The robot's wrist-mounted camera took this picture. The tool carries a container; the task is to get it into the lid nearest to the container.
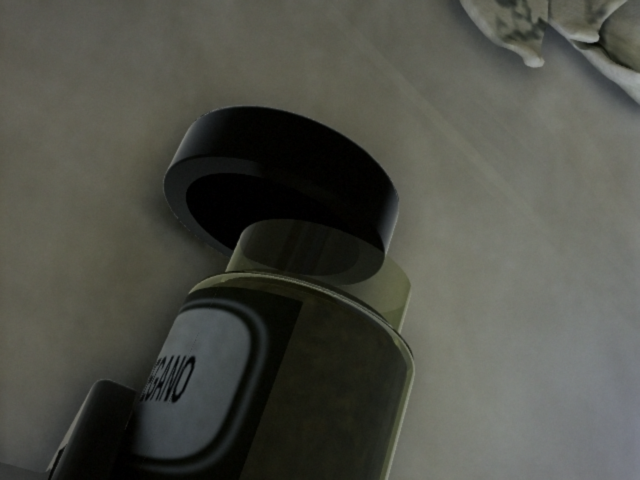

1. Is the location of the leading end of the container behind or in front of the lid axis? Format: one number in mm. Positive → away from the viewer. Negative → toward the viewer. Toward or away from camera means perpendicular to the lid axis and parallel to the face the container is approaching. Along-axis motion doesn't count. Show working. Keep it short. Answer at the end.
Leading end at [323, 270], lid at [271, 229]
Gap along the axis ≈ 3.0 mm
Pushed straight in, it lands at [328, 256]
Its miss has a component of 5.8 px away from the viewer
Scale that way ≈ 2.27 px/mm
Offset = 5.8 / 2.27 = 2.6 mm
Answer: 2.6

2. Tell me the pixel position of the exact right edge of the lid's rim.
[357, 261]

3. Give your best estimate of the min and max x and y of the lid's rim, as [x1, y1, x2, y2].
[185, 173, 359, 275]

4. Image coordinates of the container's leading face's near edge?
[343, 231]

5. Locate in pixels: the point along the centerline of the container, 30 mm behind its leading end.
[271, 418]

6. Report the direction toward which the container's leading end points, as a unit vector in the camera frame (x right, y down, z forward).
[0.31, -0.83, 0.46]

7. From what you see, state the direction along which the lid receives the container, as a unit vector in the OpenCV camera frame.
[0.30, -0.84, 0.45]

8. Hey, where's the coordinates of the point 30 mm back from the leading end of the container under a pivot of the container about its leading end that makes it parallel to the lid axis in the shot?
[271, 419]

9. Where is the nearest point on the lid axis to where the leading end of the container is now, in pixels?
[266, 242]

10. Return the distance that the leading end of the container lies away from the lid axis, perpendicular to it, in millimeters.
12.4 mm
